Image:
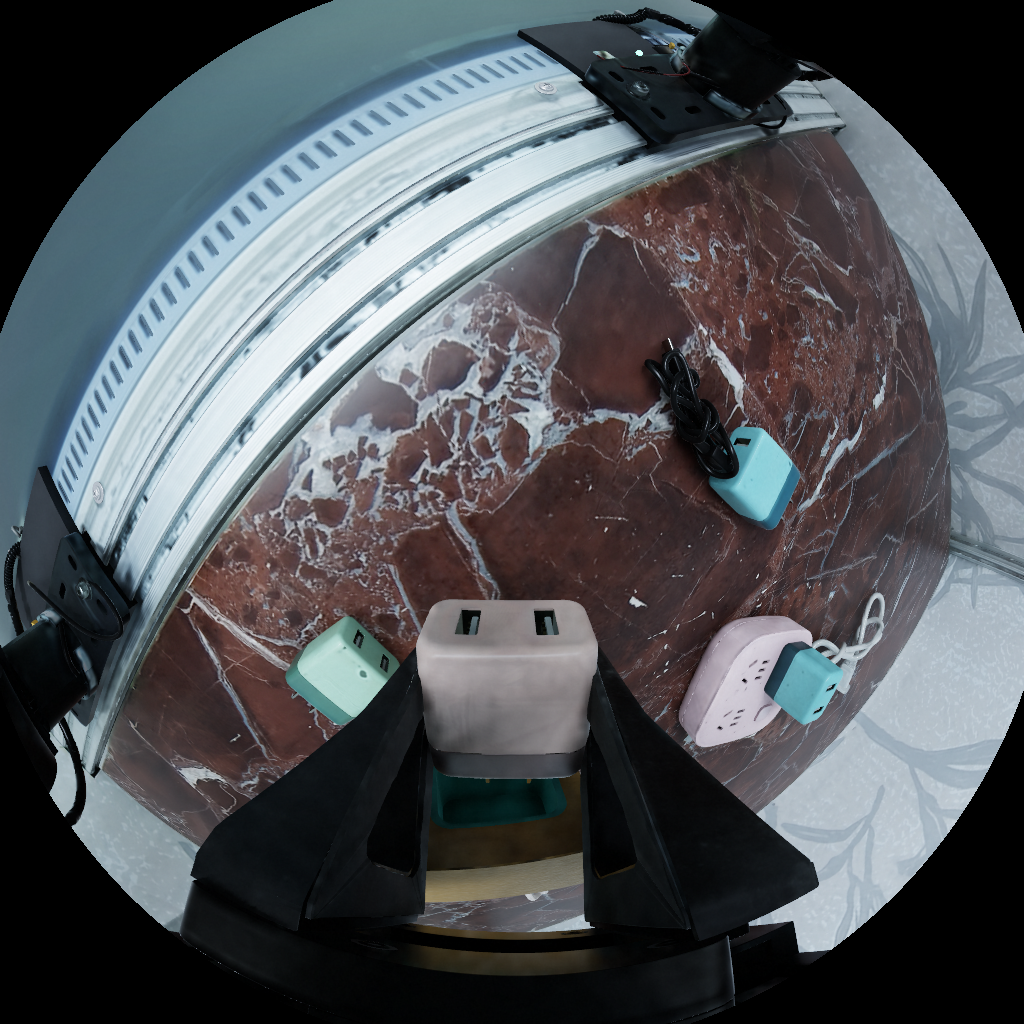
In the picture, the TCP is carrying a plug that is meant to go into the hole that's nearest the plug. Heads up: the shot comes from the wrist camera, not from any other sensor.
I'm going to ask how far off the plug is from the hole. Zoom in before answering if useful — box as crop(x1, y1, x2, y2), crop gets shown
crop(330, 600, 700, 970)
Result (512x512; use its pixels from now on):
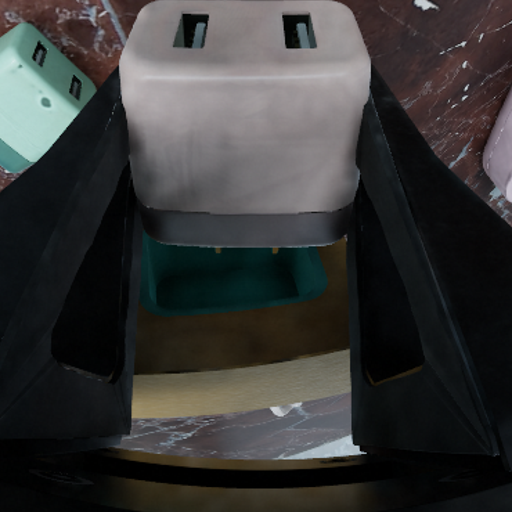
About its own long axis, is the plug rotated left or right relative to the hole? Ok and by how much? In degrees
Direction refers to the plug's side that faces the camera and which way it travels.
10° left
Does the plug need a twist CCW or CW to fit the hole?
It needs a 10° twist CCW.
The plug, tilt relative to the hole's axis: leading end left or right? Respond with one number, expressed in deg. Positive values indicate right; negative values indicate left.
1
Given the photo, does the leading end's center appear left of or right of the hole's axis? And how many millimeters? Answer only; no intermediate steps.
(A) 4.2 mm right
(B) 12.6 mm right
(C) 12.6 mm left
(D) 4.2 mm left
A
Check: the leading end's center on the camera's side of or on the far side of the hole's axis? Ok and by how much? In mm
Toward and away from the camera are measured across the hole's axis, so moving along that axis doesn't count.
7.4 mm to the camera's side
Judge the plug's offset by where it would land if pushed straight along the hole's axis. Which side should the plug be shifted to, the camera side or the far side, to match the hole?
The far side, 7.4 mm.
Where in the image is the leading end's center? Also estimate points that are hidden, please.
[246, 246]
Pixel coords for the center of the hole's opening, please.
[229, 263]
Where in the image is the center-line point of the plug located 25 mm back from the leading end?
[246, 177]
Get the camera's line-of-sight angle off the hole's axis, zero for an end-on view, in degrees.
34
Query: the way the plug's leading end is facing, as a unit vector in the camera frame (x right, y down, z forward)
[0.00, 0.97, 0.23]
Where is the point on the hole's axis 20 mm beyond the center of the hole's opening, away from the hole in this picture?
[229, 219]
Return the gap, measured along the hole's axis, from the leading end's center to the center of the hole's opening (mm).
18.5
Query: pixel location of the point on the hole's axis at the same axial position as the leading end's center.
[229, 222]
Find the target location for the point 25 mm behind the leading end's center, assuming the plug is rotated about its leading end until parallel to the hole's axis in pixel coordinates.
[249, 176]
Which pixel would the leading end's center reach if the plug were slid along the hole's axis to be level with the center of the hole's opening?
[245, 285]
